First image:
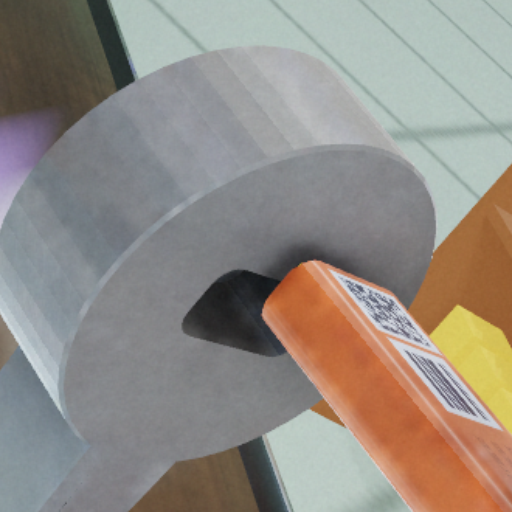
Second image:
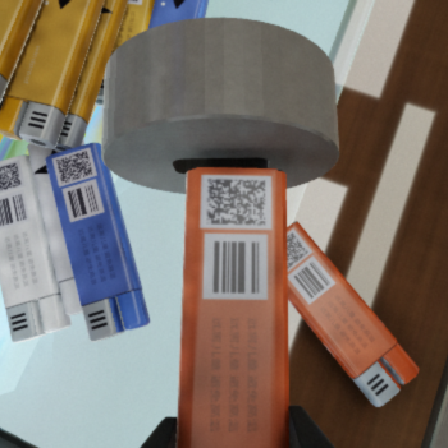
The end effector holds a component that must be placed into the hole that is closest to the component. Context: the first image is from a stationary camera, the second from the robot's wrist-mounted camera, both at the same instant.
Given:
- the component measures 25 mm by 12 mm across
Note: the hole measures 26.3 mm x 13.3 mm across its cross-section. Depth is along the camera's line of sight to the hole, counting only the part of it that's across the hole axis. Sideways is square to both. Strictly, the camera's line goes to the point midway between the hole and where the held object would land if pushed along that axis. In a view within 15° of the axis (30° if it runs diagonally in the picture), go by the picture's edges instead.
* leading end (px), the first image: [327, 303]
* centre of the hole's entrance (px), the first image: [256, 314]
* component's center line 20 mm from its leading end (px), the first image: [401, 394]
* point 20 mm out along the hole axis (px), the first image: [325, 410]
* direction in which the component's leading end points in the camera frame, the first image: [-0.52, -0.64, 0.57]
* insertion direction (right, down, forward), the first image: [-0.51, -0.68, 0.53]
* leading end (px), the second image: [236, 175]
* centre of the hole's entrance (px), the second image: [221, 166]
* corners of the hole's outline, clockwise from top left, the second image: [170, 159], [270, 157], [267, 173], [177, 174]
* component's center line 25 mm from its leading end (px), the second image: [235, 272]
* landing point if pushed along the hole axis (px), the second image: [235, 155]
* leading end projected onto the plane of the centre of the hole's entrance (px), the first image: [309, 279]

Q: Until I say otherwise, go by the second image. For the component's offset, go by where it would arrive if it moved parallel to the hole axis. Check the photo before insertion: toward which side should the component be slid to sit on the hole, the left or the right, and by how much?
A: The left, 3.9 mm

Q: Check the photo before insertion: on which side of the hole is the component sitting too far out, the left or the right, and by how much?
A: The right, 3.9 mm

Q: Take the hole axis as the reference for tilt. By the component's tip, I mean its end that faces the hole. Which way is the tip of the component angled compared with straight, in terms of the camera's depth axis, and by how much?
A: Away from the camera, 2°

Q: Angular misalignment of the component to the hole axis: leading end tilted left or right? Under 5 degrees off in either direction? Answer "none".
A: none

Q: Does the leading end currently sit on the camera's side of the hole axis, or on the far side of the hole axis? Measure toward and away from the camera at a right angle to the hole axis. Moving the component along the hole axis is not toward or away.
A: camera's side

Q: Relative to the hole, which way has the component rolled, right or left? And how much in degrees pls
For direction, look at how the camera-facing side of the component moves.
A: 3 degrees right
